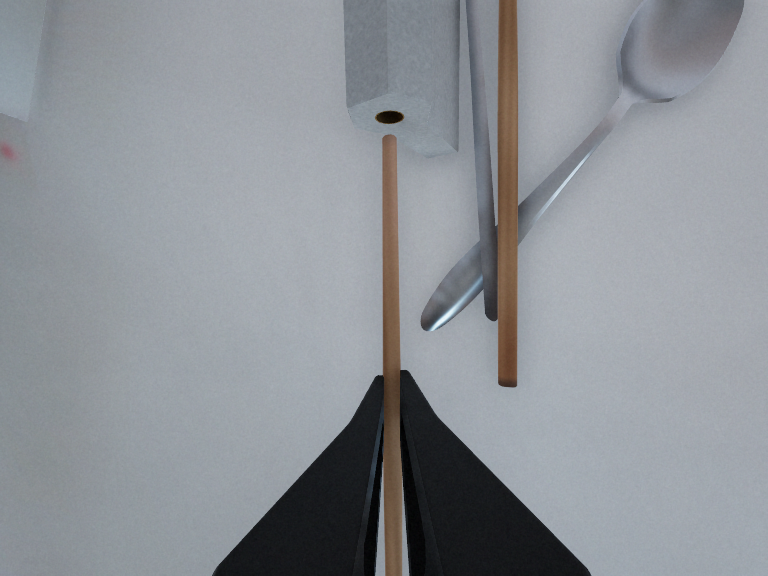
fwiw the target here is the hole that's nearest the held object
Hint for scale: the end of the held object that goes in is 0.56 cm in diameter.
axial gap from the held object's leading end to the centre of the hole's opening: 5.3 mm
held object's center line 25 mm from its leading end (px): (390, 217)
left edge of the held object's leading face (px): (382, 135)
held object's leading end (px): (389, 135)
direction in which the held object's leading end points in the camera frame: [-0.01, -0.98, -0.22]

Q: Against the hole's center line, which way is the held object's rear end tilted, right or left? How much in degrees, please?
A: 0 degrees

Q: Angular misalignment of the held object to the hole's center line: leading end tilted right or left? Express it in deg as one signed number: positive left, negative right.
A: 0

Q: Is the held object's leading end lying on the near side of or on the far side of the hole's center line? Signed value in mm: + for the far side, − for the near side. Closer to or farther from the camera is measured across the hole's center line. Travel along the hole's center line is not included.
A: 0.3
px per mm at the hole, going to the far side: 1.5
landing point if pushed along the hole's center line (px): (389, 118)
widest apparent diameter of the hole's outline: 27 px
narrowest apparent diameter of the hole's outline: 12 px

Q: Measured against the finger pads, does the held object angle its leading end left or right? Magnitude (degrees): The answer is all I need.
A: 1 degree left

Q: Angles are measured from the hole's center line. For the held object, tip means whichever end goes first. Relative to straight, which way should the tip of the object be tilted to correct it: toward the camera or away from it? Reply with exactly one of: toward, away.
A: away

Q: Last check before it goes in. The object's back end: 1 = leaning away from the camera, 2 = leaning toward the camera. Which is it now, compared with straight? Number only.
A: 1
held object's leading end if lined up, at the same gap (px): (389, 135)
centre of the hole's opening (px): (389, 117)
